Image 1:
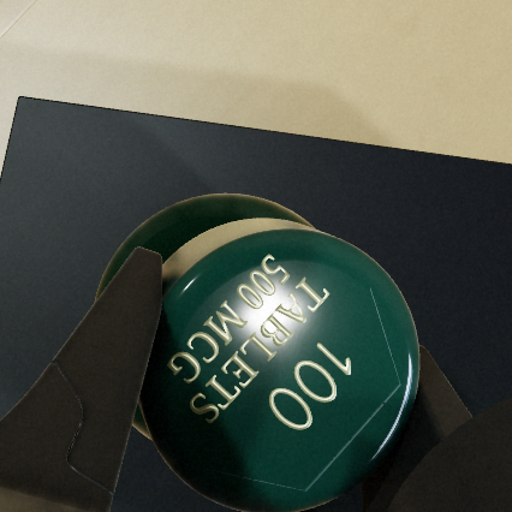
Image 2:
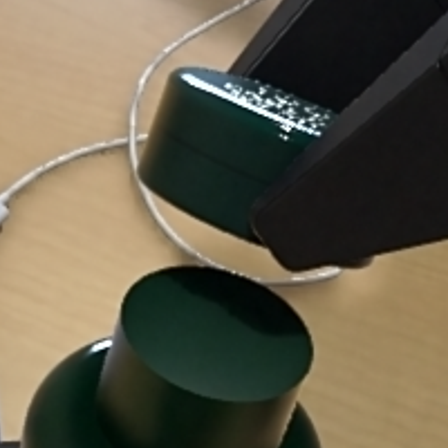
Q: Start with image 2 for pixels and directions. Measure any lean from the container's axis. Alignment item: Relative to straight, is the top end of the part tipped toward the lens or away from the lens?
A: The top end is tipped 25° away from the lens.
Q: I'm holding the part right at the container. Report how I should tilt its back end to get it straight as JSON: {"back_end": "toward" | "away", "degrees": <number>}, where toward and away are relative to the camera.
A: {"back_end": "toward", "degrees": 25}
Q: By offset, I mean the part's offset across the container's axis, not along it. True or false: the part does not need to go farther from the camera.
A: True
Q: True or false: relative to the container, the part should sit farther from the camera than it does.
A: False
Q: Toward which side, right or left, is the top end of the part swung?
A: right
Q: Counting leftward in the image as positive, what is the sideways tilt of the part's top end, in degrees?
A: -2°
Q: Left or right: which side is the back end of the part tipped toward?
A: Right
